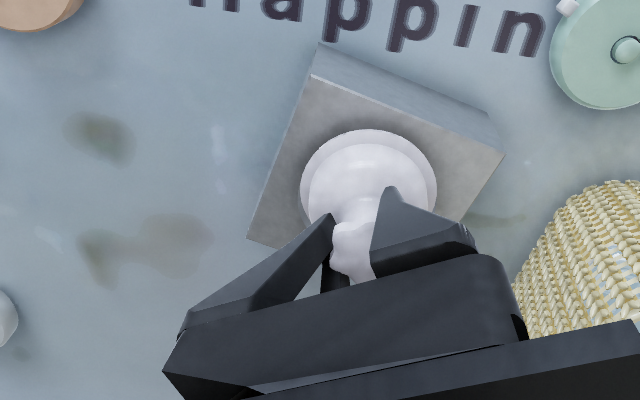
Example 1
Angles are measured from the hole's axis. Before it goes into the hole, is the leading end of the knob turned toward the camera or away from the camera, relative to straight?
away
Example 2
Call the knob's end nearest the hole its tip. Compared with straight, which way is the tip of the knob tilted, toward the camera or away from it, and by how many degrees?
Away from the camera, 1.6°
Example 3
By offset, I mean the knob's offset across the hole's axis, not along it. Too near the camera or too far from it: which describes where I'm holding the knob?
Too near the camera.
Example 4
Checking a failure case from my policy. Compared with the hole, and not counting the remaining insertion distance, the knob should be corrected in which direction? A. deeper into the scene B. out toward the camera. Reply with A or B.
A
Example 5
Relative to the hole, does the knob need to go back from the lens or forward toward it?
Back from the lens, 9.6 mm.
